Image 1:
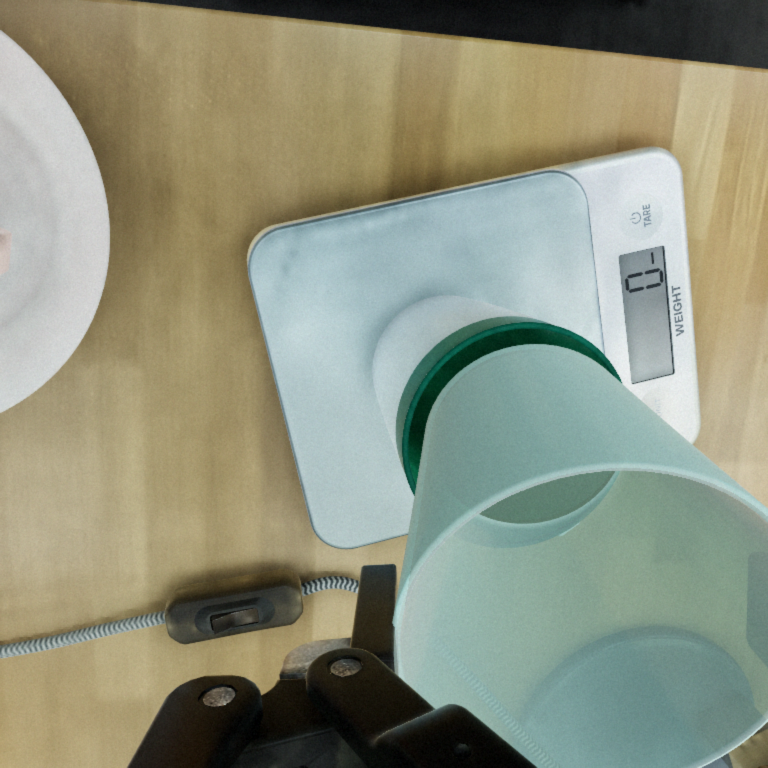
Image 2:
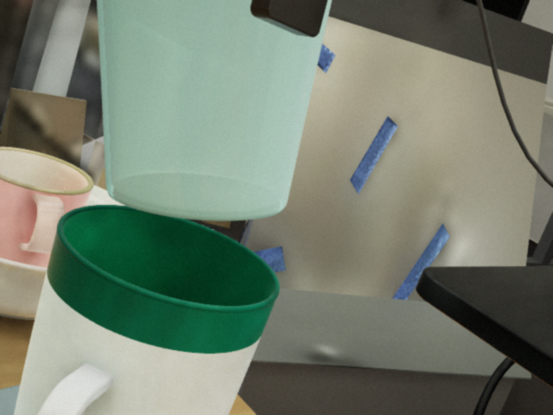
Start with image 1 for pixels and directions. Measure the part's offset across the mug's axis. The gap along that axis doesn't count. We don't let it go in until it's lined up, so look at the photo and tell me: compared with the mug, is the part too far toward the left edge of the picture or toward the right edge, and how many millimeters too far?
Toward the left edge, 4.2 mm
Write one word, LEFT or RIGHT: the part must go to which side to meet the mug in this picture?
RIGHT
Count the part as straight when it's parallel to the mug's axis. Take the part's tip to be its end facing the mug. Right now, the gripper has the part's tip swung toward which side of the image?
Right
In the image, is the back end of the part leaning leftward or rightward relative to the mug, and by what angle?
Leftward, 10.5°
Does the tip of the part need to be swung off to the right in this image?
No.
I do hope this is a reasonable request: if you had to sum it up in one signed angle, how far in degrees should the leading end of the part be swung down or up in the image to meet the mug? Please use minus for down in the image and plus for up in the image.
-8.2°
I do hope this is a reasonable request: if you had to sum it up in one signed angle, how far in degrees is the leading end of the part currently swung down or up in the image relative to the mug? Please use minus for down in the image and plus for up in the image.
+8.2°
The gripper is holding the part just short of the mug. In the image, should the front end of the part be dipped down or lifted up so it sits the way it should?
down
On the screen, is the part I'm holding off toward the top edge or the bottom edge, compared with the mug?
top
